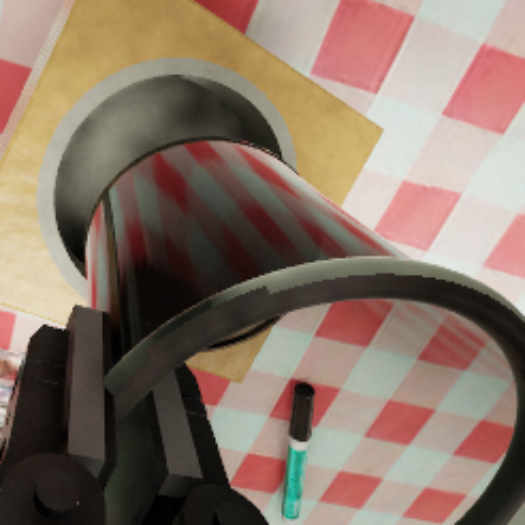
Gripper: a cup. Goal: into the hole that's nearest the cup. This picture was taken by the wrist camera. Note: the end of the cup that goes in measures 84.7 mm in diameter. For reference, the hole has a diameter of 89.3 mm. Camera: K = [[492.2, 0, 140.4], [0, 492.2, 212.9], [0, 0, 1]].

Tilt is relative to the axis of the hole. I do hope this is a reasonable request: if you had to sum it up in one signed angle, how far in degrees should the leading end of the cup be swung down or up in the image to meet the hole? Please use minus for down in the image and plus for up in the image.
-7°
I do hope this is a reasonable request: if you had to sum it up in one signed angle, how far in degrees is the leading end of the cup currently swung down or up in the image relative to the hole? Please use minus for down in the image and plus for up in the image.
+7°
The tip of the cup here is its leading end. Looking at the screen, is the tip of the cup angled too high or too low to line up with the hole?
Too high
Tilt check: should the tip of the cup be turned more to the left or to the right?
left
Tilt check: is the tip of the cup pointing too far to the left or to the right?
right
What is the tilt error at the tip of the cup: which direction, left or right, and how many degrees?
Right, 10°
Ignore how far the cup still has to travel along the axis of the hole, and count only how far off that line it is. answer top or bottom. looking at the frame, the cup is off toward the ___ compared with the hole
bottom
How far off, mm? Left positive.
-6.1 mm
